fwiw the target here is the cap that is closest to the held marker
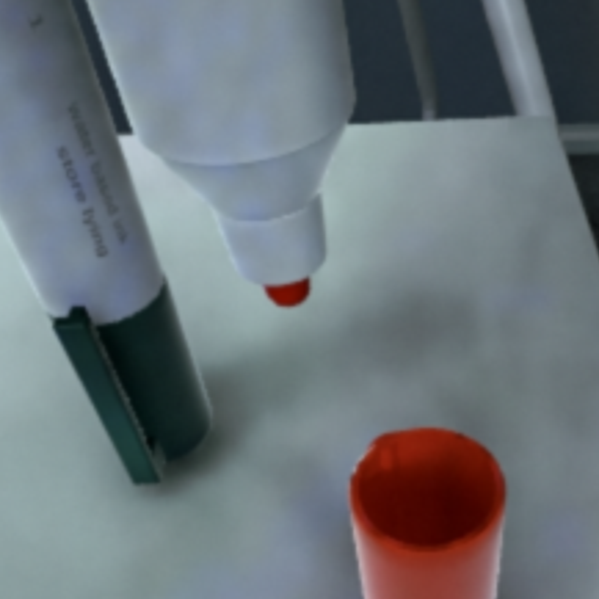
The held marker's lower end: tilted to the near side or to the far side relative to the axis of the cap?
near side
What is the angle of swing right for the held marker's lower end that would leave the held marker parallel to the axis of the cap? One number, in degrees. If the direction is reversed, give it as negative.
-3
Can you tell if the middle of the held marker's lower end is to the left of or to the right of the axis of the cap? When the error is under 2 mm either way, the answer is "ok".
left
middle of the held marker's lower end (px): (291, 301)
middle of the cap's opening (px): (427, 487)
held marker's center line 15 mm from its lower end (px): (248, 122)
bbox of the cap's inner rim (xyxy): [358, 433, 496, 547]
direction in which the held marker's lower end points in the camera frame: [0.04, 0.67, 0.74]
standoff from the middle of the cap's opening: 27.2 mm
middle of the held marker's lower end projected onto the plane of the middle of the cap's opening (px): (328, 490)
